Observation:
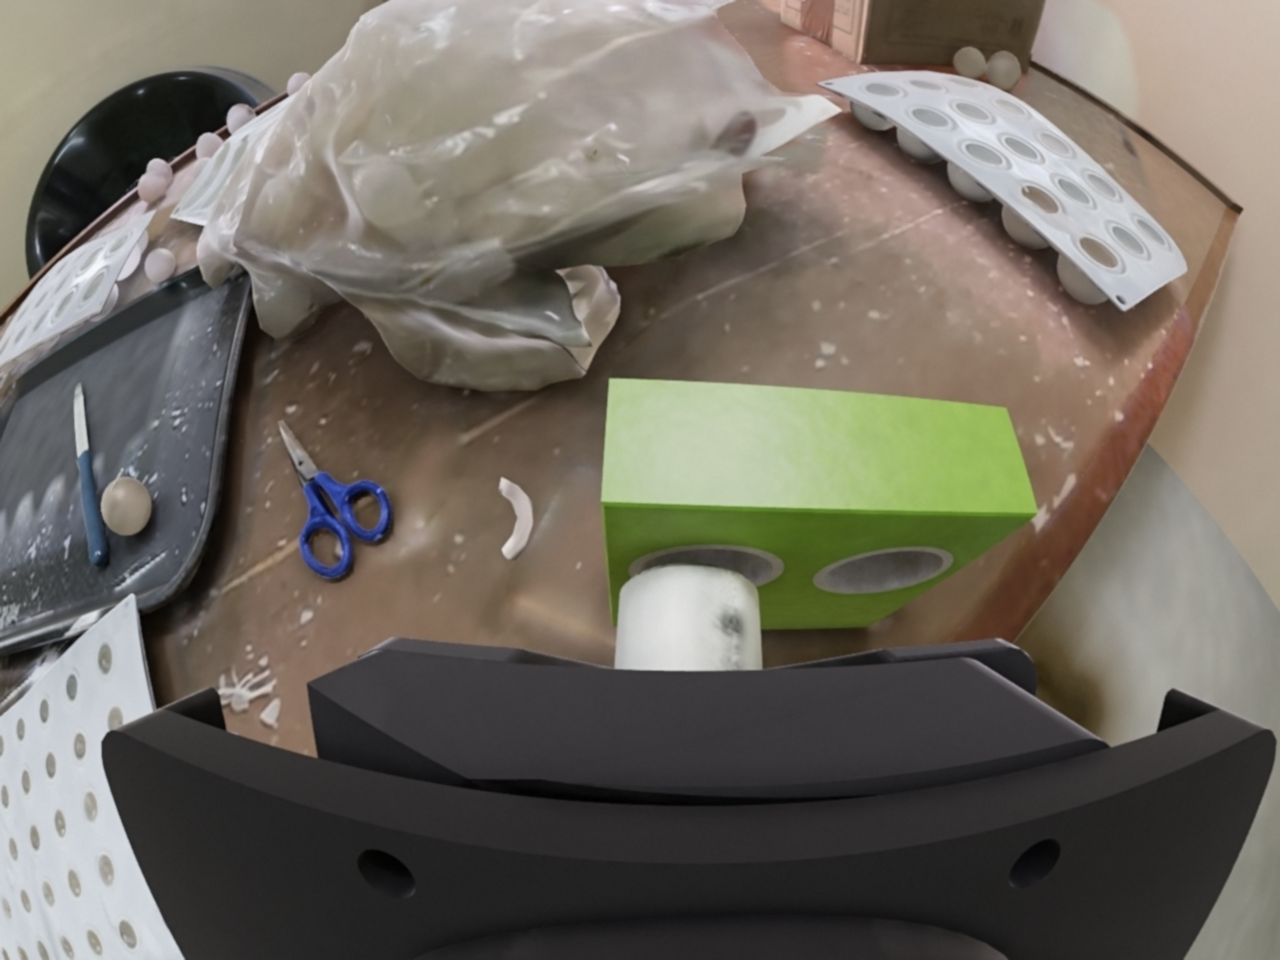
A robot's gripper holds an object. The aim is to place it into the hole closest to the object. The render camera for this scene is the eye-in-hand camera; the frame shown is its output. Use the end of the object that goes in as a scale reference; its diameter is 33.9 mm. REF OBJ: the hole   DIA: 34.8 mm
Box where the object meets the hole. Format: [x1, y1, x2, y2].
[550, 460, 830, 740]
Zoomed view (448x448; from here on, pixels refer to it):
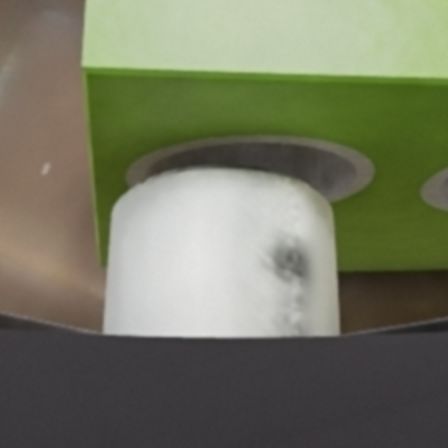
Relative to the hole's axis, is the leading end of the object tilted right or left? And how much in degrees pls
0°
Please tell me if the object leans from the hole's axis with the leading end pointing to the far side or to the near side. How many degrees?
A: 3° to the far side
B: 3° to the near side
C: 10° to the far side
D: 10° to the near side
C
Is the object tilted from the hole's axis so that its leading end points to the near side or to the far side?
far side
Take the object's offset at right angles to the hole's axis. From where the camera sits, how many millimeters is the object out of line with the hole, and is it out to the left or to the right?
4 mm, to the left
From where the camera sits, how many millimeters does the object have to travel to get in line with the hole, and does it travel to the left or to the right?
4 mm, to the right
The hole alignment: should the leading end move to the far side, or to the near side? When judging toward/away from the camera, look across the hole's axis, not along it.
far side
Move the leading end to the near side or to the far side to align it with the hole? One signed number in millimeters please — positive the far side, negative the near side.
6
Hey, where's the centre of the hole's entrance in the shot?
(250, 179)
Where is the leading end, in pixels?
(222, 213)
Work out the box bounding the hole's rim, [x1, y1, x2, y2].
[143, 142, 356, 209]
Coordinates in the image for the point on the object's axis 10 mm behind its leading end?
(221, 272)
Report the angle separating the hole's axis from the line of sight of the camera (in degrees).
72
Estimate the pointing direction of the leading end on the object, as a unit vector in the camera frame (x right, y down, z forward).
[0.05, -0.79, 0.61]
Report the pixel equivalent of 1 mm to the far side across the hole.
1.9
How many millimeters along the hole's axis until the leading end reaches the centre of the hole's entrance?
7 mm
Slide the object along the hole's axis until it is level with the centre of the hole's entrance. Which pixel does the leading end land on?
(222, 169)
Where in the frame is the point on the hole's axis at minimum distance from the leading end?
(250, 222)
